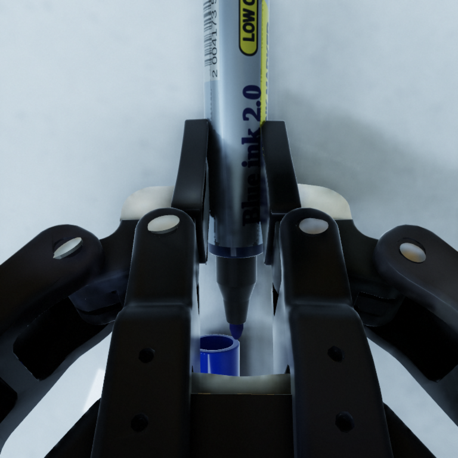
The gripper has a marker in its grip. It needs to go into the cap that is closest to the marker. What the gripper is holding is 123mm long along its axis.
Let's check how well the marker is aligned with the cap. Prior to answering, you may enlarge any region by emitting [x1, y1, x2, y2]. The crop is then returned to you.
[170, 240, 320, 390]
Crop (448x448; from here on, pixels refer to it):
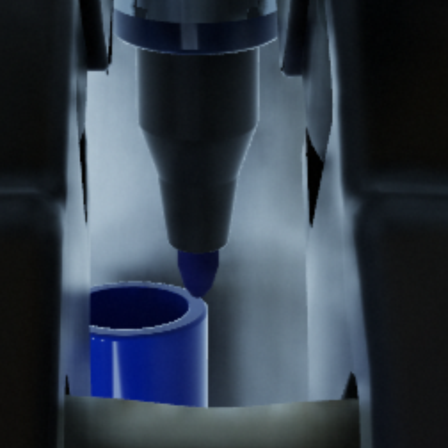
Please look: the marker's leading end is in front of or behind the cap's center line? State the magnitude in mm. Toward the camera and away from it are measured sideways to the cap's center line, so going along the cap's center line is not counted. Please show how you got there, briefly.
Leading end at (198, 296), cap at (129, 307)
Gap along the axis ≈ 2.3 mm
Pushed straight in, it lands at (198, 317)
Its miss has a component of 11.5 px toward the viewer
Scale that way ≈ 3.2 px/mm
Offset = 11.5 / 3.2 = 3.6 mm
Final answer: In front, 3.6 mm
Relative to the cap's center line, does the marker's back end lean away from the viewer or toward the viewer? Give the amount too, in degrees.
Toward, 10°
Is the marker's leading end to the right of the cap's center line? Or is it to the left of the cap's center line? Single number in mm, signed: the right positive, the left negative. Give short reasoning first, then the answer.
Leading end at (198, 296), cap at (129, 307)
Gap along the axis ≈ 2.3 mm
Pushed straight in, it lands at (198, 317)
Its miss has a component of 68.4 px to the right
Scale that way ≈ 8.89 px/mm
Offset = 68.4 / 8.89 = 7.7 mm
Final answer: 7.7
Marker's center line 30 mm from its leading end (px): (197, 37)
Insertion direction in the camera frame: [0.01, 1.00, 0.07]
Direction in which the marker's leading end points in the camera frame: [0.01, 0.97, 0.23]
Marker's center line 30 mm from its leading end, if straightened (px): (195, 27)
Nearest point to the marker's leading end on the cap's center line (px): (129, 287)
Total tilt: 10°
